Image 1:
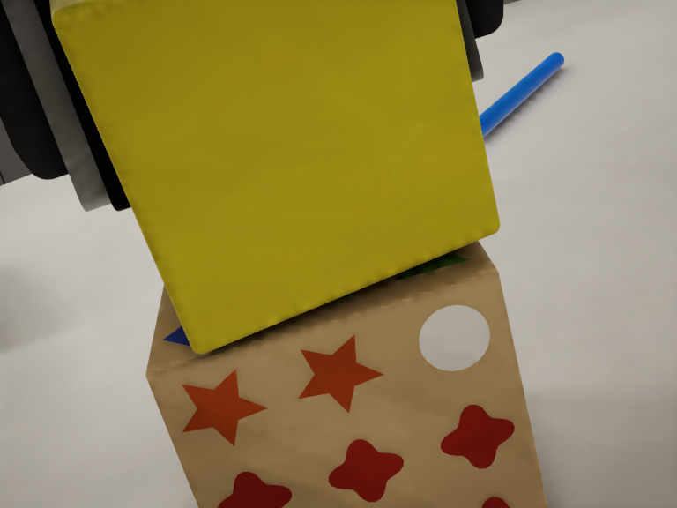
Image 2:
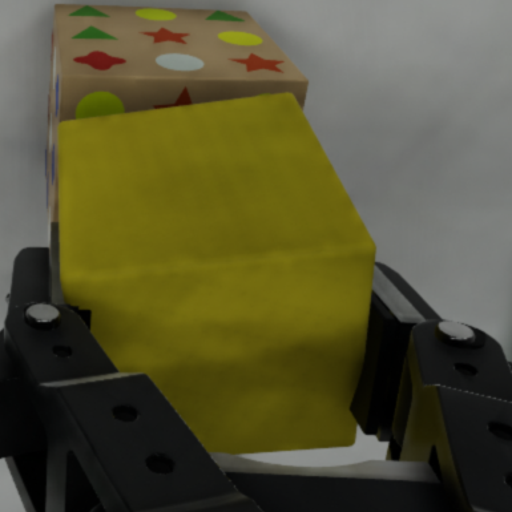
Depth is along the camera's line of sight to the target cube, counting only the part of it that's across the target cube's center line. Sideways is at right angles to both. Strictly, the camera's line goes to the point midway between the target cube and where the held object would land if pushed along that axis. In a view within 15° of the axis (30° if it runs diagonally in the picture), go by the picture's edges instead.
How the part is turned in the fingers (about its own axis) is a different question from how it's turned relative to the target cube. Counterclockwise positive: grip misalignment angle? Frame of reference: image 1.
+10.2°

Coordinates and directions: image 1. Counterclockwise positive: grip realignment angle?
-10.2°

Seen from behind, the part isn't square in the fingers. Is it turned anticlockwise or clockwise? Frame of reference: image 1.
anticlockwise

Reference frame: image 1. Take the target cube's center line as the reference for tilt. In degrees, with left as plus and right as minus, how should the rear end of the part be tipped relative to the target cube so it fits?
-1.8°

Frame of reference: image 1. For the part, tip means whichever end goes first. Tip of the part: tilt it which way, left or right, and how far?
1.8° to the left

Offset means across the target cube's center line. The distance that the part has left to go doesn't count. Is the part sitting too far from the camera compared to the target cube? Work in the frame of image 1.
No

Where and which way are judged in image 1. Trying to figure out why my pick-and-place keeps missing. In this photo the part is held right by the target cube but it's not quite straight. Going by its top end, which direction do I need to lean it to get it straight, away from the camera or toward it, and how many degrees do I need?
Away from the camera, 5.6°

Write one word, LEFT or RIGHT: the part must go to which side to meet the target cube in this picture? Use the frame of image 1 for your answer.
LEFT

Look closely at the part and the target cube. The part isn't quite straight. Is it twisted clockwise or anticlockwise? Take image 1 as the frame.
anticlockwise
